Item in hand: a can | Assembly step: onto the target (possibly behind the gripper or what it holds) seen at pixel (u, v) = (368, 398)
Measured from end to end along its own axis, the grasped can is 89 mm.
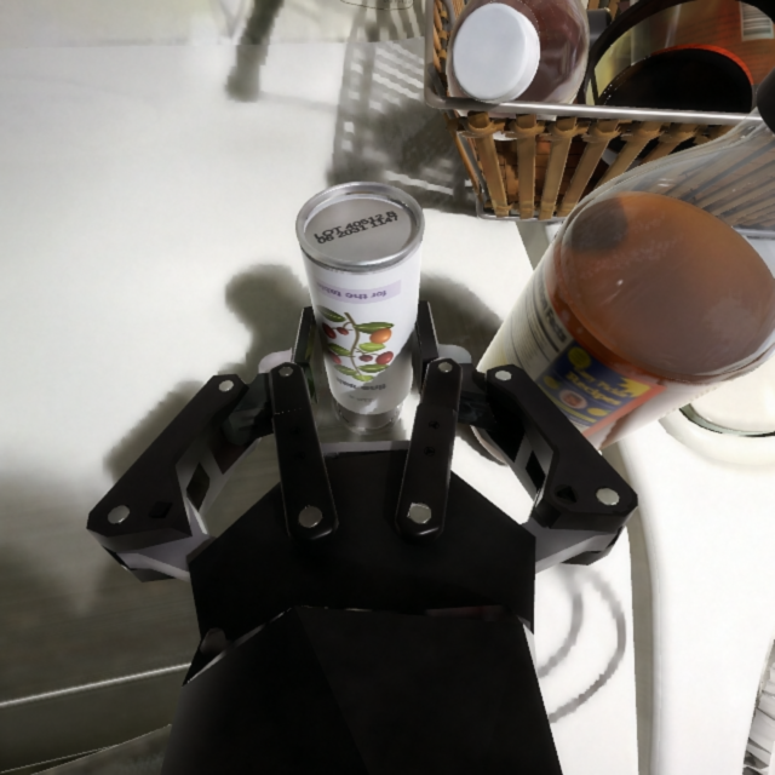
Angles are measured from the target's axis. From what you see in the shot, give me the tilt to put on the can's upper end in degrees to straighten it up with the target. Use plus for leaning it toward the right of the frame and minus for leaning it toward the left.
6°

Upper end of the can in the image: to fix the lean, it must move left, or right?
right

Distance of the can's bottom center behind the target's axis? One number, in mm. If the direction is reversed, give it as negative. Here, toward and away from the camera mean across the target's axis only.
0

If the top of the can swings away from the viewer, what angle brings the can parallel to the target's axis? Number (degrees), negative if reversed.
-8

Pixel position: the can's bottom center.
[370, 378]

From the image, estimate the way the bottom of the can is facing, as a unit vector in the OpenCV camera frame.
[0.01, 0.54, 0.84]

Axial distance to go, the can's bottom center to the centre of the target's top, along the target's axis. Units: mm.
27 mm

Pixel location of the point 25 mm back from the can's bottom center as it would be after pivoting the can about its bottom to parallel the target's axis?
[373, 354]

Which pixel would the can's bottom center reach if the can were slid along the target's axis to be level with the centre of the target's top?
[368, 399]
